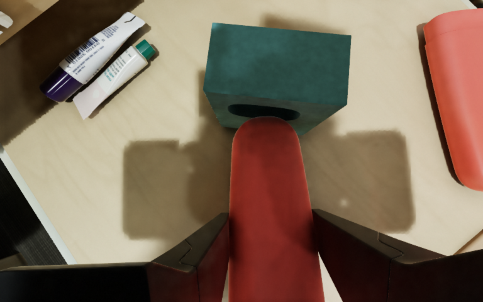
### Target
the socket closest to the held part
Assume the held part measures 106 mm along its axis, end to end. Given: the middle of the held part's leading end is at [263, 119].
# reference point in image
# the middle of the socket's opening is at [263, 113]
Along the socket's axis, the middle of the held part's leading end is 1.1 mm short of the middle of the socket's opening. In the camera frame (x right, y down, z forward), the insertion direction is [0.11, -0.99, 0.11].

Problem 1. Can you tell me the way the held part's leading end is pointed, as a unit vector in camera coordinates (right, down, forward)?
[-0.04, -0.97, 0.23]

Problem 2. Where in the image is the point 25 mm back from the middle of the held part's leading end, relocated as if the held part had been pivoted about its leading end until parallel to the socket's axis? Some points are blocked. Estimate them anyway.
[258, 165]

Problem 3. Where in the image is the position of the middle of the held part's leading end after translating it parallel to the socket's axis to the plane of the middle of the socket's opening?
[263, 117]

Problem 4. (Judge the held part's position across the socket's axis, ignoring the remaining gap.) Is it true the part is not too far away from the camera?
No

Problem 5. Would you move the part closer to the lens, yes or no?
Yes

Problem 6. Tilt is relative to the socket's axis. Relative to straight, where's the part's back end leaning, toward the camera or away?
It's leaning toward the camera.

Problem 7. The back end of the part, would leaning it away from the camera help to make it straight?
Yes

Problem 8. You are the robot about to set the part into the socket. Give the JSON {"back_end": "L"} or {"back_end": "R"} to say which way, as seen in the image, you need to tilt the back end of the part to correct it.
{"back_end": "L"}

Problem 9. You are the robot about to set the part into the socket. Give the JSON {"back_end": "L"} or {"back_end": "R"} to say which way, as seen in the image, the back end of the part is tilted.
{"back_end": "R"}
